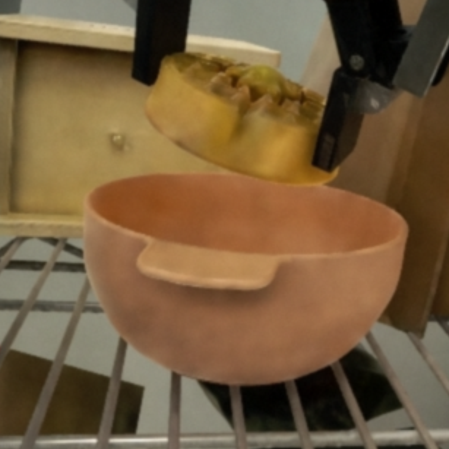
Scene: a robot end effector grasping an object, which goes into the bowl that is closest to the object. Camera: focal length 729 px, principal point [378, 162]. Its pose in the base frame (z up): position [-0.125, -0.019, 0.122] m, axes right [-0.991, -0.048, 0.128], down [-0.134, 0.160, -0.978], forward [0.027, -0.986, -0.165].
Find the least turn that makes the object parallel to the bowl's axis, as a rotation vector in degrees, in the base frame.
[6, 15, 0]
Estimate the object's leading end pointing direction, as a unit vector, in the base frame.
[0.26, -0.09, -0.96]
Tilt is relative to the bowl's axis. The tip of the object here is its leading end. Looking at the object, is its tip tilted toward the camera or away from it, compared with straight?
away
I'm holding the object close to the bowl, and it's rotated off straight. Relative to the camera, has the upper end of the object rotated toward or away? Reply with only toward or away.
toward
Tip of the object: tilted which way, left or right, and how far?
13° to the left
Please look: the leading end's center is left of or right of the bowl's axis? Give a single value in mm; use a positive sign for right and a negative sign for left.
-6
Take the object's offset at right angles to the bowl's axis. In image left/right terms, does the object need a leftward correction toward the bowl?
No
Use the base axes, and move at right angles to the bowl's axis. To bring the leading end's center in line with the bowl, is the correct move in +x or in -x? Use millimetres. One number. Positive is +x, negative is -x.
-6
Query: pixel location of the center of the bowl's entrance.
[252, 206]
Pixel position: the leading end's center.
[242, 143]
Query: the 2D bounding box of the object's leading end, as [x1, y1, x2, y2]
[144, 102, 333, 189]
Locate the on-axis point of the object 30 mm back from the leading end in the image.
[269, 68]
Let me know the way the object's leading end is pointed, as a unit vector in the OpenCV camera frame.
[-0.37, 0.89, 0.26]
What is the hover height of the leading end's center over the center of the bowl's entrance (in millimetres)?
24 mm
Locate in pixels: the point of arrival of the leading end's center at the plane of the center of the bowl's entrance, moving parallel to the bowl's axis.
[236, 204]
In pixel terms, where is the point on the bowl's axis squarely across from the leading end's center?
[258, 145]
